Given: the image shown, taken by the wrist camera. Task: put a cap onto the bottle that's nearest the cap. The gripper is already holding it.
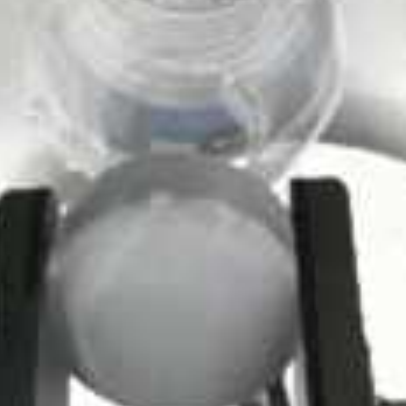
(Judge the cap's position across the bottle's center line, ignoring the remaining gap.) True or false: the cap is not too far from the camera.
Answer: True

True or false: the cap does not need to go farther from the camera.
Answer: False

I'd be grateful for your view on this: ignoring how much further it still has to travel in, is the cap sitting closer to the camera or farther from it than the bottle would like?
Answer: closer
